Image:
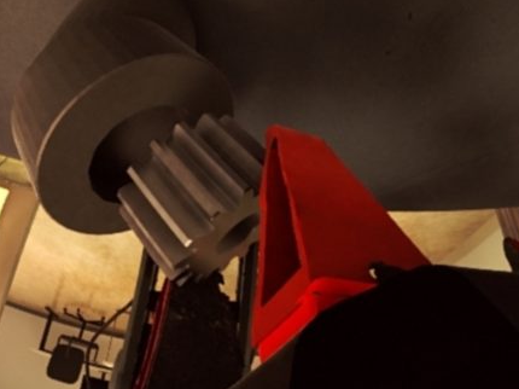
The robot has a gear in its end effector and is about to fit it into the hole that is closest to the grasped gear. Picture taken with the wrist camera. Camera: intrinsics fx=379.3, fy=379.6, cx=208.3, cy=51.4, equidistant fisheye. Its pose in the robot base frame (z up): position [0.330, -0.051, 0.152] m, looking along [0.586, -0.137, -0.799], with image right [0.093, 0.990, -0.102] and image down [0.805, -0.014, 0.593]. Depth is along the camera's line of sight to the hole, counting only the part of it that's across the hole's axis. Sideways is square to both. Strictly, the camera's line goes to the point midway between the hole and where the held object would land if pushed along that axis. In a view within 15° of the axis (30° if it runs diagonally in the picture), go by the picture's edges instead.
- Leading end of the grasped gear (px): (181, 172)
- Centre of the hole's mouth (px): (146, 158)
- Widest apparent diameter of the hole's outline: 124 px
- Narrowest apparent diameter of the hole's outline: 79 px
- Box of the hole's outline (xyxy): [88, 104, 197, 203]
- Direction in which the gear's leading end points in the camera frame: [-0.61, -0.48, 0.63]
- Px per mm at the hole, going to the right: 2.9
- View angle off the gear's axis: 60.4°
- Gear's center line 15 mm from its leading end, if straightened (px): (213, 206)
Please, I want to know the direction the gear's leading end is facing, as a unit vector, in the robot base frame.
[-0.07, -0.69, -0.72]
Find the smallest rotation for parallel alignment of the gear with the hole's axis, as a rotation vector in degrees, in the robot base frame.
[1, -3, 3]
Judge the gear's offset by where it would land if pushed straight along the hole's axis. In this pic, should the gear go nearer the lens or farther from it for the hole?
Farther
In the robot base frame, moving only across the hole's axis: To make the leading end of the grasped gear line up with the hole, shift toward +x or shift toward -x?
+x
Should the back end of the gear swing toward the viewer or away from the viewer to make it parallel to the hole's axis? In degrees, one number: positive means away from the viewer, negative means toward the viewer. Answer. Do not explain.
-4.0
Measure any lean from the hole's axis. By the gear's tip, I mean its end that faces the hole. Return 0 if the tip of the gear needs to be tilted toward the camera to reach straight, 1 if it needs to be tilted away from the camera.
1
